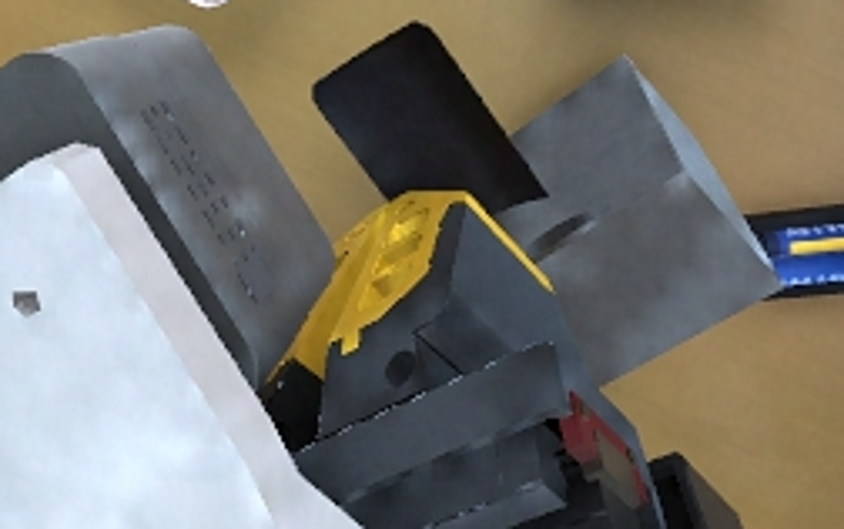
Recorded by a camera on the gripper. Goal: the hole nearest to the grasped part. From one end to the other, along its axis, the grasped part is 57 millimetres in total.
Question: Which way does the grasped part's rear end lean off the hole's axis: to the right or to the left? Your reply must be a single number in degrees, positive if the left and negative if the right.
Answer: -6

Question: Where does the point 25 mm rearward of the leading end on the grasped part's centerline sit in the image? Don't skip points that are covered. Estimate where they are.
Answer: (435, 149)

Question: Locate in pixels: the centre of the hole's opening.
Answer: (548, 238)

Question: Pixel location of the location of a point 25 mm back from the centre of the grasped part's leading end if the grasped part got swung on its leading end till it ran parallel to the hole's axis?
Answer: (426, 155)

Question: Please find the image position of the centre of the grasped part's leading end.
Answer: (488, 222)

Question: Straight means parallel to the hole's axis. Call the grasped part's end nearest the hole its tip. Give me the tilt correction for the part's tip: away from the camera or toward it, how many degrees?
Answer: Toward the camera, 2°

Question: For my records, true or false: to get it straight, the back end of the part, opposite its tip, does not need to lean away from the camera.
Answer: False
